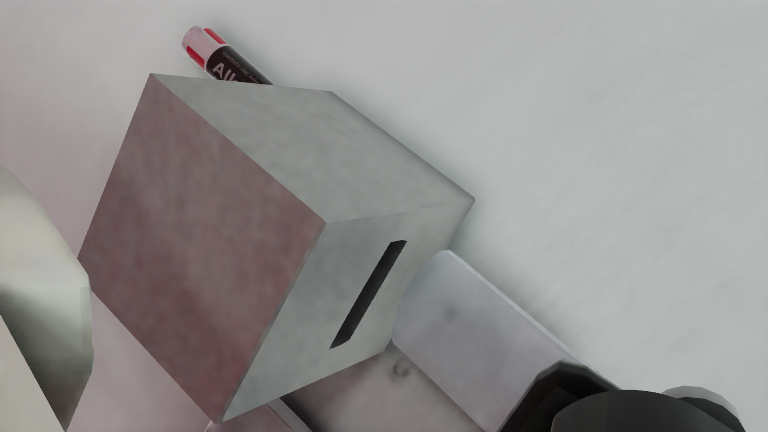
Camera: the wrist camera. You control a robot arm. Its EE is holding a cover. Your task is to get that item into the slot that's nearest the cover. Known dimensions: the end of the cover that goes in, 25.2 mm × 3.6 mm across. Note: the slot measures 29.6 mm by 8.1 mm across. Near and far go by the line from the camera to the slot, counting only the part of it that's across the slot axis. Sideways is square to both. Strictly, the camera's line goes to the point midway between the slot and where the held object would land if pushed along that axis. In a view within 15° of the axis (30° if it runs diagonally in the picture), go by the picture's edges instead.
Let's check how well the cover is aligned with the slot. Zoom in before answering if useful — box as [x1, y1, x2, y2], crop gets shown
[310, 110, 590, 390]
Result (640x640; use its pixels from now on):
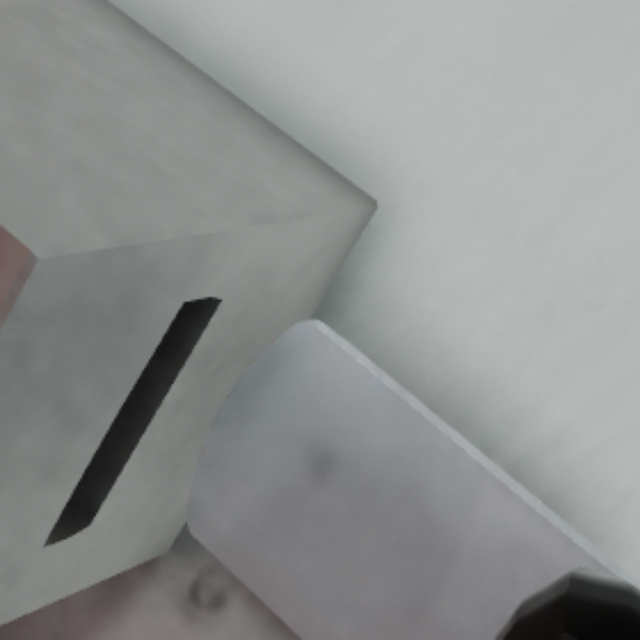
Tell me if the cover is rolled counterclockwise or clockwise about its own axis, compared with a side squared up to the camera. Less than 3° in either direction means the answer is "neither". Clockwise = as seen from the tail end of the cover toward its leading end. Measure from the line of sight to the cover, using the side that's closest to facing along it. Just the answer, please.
Counterclockwise
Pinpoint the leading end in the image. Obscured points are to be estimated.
(227, 405)
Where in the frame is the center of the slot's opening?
(131, 423)
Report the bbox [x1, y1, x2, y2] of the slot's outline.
[39, 293, 226, 549]
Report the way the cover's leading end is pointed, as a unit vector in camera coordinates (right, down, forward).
[-0.68, -0.57, 0.46]
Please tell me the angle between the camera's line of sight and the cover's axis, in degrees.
68°
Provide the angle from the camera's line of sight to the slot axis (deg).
70°
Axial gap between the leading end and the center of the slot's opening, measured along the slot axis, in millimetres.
6.4 mm
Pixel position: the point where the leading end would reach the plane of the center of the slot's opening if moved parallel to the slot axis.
(178, 364)
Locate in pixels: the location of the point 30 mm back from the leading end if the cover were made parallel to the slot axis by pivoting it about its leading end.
(480, 618)
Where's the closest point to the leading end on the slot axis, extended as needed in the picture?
(179, 465)
